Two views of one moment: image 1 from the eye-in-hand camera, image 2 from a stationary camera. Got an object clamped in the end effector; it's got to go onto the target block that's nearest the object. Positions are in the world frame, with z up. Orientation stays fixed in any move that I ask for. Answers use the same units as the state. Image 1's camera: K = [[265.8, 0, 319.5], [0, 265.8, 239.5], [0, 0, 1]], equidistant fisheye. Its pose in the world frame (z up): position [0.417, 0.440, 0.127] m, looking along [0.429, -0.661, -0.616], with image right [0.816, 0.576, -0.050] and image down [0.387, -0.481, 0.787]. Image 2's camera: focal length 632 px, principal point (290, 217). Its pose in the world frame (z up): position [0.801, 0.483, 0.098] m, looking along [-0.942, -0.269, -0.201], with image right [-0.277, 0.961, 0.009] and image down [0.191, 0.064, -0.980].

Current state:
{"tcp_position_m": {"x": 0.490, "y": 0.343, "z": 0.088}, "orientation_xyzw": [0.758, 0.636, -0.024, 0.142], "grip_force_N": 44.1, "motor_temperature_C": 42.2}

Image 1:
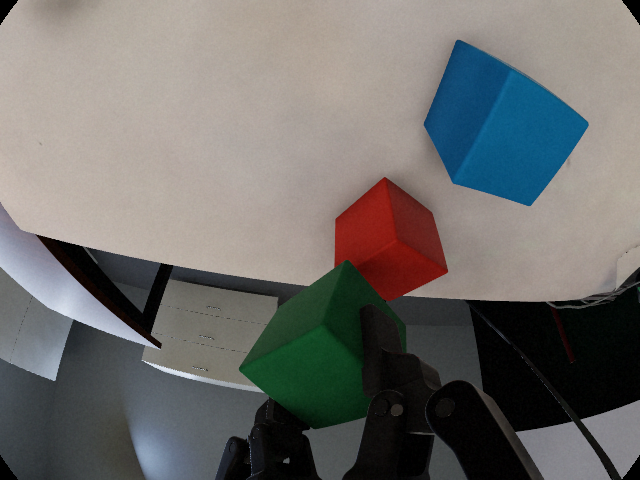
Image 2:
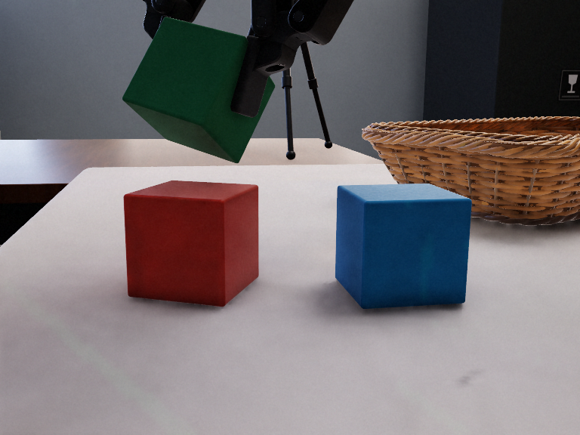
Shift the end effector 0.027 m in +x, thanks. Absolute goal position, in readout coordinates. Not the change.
{"x": 0.517, "y": 0.343, "z": 0.088}
